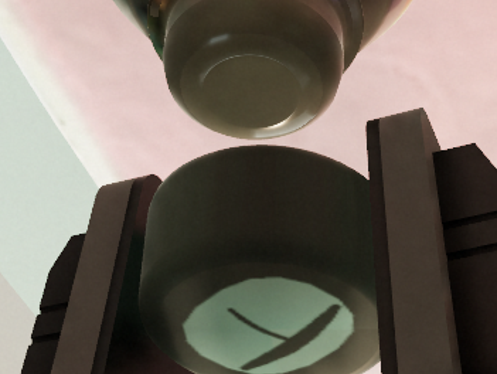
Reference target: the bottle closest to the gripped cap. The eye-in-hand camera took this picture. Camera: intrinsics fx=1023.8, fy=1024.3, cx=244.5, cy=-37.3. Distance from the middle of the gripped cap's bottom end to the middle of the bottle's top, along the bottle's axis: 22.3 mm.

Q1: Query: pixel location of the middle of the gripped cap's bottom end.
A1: (271, 218)
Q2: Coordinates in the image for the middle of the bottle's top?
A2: (250, 92)
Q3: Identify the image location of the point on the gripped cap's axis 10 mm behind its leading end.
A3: (268, 288)
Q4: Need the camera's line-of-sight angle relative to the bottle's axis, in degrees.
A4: 43
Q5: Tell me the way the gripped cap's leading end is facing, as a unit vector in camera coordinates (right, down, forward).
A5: [0.06, -0.60, 0.80]
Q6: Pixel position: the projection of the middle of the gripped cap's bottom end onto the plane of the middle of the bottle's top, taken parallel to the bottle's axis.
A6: (279, 92)
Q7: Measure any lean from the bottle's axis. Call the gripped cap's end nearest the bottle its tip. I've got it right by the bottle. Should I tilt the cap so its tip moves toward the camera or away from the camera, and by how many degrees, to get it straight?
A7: Tip away from the camera, 2°
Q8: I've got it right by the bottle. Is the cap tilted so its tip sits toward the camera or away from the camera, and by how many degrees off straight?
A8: Tip toward the camera, 2°
